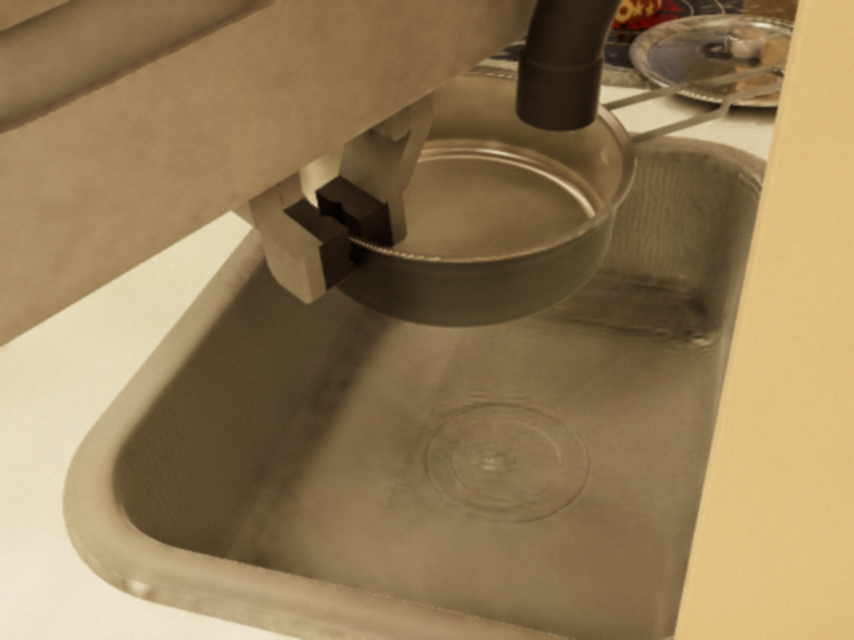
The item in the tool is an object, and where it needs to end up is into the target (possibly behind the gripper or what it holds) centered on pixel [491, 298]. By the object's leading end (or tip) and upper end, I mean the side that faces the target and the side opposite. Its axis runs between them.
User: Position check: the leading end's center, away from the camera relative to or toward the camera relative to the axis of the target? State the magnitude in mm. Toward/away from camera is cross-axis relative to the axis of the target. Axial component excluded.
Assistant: Away, 2.9 mm
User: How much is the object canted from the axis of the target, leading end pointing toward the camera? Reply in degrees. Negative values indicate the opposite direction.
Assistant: -5
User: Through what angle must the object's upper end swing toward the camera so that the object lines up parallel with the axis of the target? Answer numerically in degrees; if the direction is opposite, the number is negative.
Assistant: -5
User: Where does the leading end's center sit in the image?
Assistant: [458, 233]
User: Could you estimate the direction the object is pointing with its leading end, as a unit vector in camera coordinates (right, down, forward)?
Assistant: [0.02, 0.73, 0.68]
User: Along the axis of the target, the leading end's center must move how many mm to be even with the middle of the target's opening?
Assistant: 21.7 mm
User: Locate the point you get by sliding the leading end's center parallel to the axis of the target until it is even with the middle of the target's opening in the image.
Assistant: [459, 293]
